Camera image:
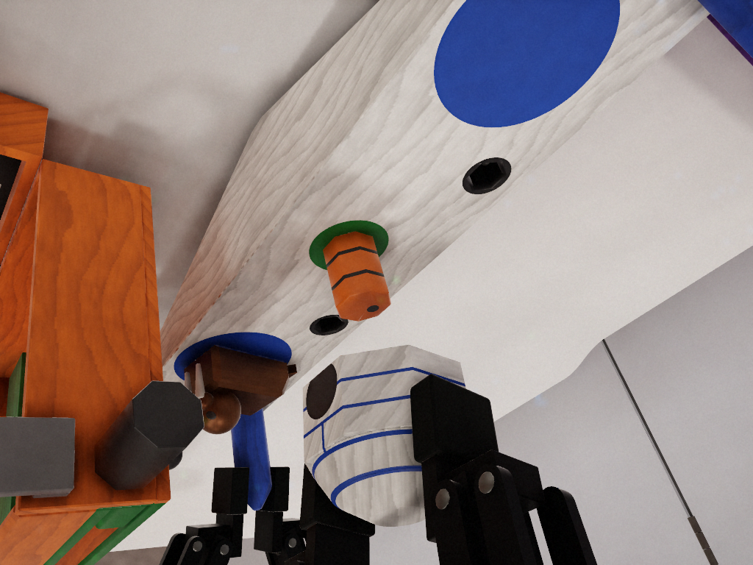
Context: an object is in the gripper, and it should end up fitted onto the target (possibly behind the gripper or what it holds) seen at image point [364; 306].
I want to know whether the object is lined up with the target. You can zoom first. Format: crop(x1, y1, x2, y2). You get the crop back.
crop(180, 145, 600, 565)
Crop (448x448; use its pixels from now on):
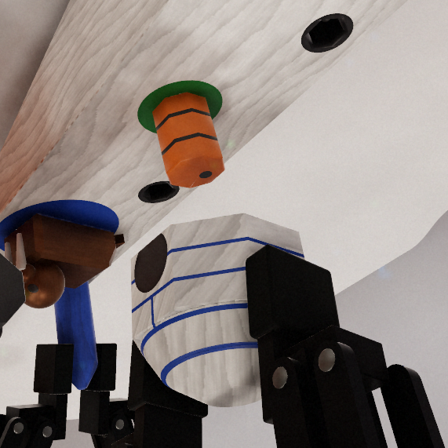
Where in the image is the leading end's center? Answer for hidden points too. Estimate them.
(218, 261)
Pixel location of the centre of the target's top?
(197, 172)
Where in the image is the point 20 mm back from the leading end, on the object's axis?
(228, 344)
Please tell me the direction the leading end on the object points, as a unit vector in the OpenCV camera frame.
[-0.10, -0.77, 0.63]
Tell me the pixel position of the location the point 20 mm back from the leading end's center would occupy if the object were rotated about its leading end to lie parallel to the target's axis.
(240, 345)
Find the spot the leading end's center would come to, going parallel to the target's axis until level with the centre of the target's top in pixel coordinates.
(195, 168)
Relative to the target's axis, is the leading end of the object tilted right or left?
Right
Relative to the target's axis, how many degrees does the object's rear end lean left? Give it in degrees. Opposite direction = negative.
6.6
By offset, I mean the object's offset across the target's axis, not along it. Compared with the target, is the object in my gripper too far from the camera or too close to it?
It's too close to the camera.
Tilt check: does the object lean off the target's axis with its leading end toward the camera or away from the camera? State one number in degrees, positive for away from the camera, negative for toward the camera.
6.6
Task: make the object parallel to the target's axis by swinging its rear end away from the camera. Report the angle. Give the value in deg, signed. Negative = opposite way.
6.6
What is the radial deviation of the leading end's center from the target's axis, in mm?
2.3
